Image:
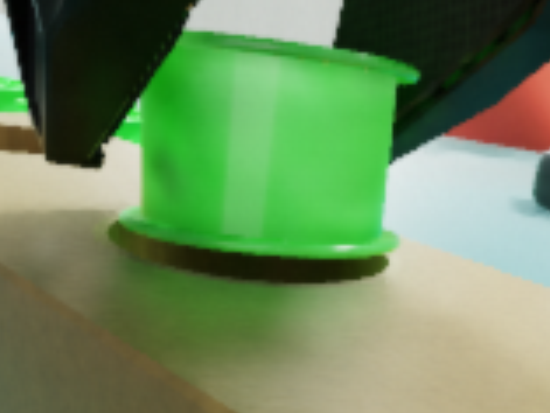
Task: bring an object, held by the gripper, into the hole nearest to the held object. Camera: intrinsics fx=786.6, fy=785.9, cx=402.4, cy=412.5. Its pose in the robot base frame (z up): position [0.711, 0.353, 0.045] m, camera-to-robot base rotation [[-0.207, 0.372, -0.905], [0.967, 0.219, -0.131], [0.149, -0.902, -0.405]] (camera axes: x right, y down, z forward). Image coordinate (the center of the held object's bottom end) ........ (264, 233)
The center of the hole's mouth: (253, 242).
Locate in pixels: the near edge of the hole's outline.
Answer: (249, 280)

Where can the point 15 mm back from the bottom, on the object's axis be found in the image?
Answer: (272, 65)

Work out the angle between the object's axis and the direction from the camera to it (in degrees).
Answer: 83°

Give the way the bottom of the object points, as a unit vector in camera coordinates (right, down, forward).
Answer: [-0.11, 0.94, 0.33]

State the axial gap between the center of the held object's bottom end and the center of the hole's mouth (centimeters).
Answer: 0.14 cm

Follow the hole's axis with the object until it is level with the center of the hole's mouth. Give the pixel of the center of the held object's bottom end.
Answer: (263, 247)

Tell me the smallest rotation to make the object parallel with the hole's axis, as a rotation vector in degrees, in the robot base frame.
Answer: [-3, 4, 0]

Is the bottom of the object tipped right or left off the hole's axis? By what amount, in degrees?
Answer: Right, 2°

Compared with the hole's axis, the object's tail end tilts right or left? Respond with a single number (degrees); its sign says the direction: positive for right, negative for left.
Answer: -2

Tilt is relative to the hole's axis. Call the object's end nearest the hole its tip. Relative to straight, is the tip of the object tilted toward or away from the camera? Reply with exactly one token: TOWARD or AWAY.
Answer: TOWARD

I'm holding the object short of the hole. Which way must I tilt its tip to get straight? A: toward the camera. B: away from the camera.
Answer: B

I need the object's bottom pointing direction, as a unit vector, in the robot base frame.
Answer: [0.07, 0.06, -1.00]
